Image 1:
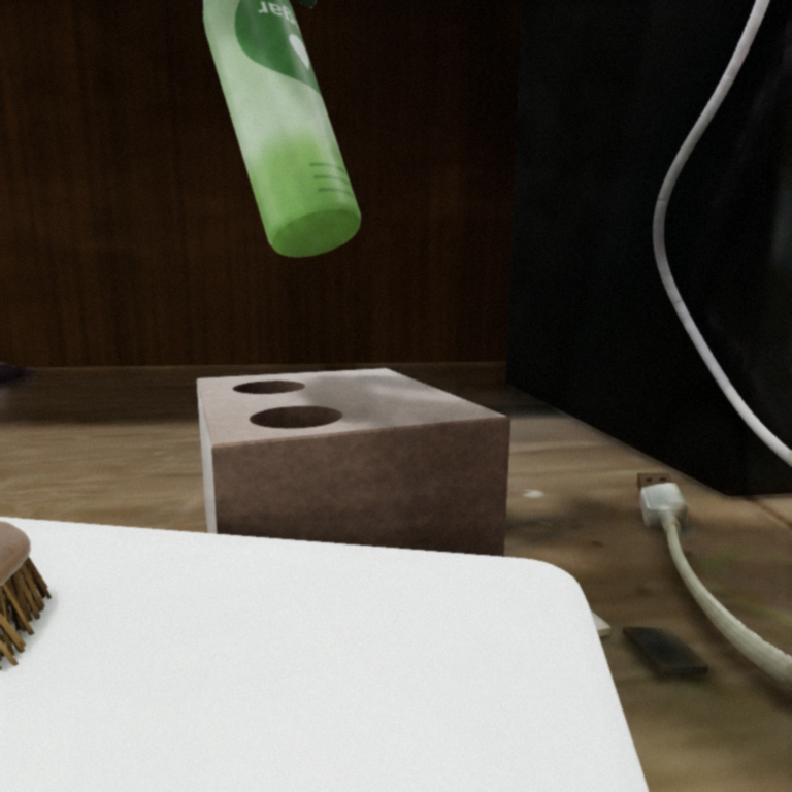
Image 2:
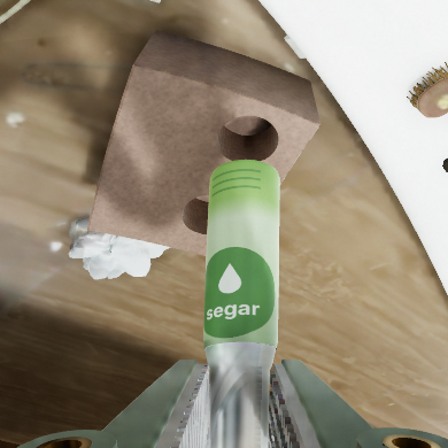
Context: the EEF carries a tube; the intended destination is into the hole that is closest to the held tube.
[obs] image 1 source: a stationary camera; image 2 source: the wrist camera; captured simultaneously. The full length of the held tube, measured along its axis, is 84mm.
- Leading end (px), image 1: (318, 237)
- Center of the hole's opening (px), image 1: (297, 416)
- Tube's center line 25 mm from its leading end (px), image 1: (282, 127)
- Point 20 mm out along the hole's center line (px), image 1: (294, 327)
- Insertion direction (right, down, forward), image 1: [-0.01, 0.98, 0.20]
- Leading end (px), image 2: (244, 174)
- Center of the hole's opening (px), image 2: (247, 140)
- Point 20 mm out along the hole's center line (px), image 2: (246, 167)
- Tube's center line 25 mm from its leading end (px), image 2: (244, 250)
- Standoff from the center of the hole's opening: 38.3 mm
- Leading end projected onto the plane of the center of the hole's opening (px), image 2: (246, 119)
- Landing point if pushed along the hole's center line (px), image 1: (322, 423)
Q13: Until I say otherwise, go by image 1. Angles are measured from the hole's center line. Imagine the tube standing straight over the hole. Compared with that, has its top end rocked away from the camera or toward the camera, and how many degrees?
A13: Away from the camera, 21 degrees.
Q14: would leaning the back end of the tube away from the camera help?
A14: no
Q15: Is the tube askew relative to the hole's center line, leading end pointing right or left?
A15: Right
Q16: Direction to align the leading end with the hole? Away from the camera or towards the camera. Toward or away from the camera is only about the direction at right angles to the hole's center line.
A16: Away
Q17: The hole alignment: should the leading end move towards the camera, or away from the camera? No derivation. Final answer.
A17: Away
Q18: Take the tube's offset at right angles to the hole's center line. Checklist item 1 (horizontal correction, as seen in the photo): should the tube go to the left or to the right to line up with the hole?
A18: Left
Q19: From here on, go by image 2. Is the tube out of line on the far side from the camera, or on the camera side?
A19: On the camera side, 8.8 mm.
